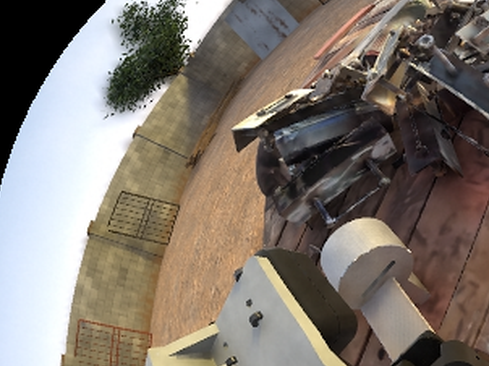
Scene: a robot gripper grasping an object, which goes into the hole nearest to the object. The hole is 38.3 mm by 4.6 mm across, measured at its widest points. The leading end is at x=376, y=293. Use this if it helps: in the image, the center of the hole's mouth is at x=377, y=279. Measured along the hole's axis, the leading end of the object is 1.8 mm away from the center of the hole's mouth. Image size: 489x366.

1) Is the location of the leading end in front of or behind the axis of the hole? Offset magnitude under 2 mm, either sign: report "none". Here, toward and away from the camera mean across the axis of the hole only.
Behind
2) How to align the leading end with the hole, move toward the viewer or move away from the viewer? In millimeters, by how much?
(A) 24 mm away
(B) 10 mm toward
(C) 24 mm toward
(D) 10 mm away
B
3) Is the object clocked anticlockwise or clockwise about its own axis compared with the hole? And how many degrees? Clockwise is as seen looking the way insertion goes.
1° clockwise
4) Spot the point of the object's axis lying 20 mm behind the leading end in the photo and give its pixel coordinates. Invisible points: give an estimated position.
x=389, y=312
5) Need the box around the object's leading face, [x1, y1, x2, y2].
[359, 275, 393, 309]
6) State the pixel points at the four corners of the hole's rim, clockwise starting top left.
x=392, y=259, x=396, y=261, x=363, y=298, x=359, y=297
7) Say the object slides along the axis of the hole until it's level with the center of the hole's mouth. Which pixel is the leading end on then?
x=375, y=291
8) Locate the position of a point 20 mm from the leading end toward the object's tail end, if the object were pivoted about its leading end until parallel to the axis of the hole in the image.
x=388, y=311
